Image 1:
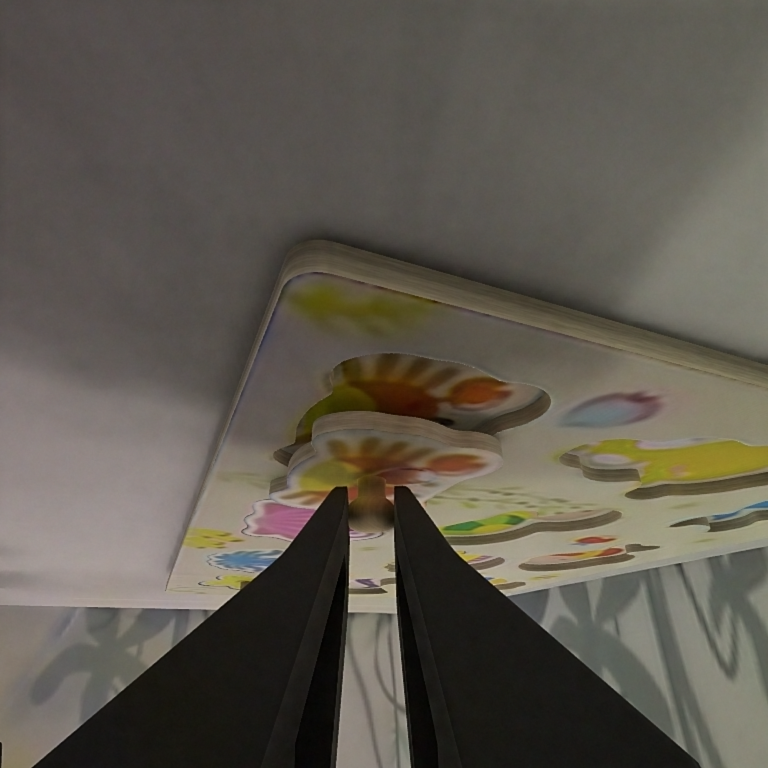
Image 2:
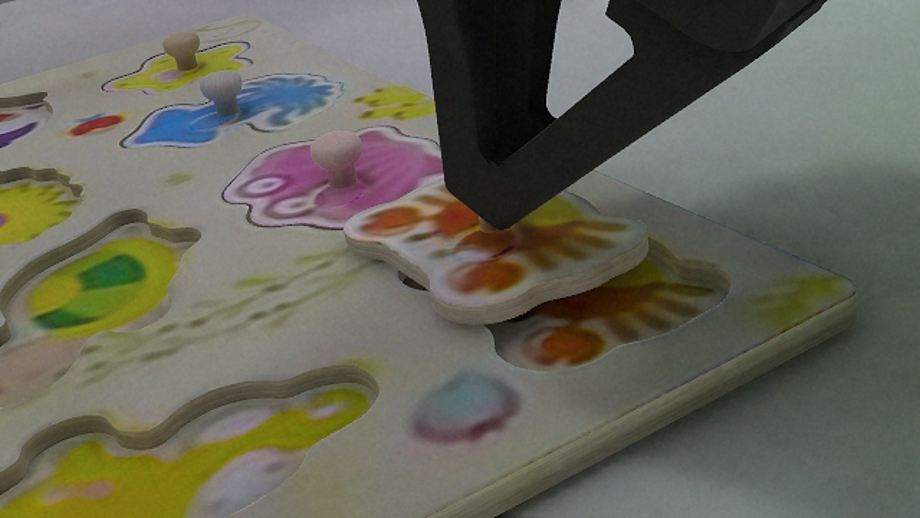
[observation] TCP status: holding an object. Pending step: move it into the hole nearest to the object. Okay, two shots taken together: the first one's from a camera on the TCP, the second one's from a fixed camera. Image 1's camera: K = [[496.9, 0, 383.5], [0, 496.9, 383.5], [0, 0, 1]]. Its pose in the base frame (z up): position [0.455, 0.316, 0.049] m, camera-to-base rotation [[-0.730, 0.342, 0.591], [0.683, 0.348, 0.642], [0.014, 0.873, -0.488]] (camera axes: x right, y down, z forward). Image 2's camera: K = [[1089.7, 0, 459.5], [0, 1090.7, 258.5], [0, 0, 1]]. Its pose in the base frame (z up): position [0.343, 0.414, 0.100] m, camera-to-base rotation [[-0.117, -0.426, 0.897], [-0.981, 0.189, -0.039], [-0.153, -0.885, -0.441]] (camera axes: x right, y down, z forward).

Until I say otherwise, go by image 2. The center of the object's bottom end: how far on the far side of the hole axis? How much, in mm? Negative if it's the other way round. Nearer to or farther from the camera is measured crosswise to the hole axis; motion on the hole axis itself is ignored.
14.9
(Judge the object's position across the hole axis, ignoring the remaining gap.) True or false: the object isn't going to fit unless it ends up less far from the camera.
True
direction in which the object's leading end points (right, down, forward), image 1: [0.00, -0.87, 0.49]
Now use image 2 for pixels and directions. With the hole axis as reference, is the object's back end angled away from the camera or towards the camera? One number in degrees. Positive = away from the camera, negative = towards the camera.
0.5
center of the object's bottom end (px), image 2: [489, 244]
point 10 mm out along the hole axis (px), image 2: [546, 226]
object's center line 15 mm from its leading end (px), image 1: [376, 530]
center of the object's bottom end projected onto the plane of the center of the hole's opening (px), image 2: [490, 248]
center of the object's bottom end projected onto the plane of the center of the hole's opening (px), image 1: [377, 464]
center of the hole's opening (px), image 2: [553, 275]
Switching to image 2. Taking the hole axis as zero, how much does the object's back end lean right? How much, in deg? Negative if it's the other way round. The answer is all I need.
0.4
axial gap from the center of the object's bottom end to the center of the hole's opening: 0.9 mm
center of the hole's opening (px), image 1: [400, 434]
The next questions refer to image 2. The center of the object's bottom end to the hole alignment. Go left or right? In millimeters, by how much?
right, 11.1 mm
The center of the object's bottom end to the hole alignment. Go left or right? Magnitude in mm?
right, 11.1 mm
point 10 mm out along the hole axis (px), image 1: [401, 480]
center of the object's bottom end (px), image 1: [377, 467]
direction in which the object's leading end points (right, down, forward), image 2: [0.15, 0.89, 0.43]
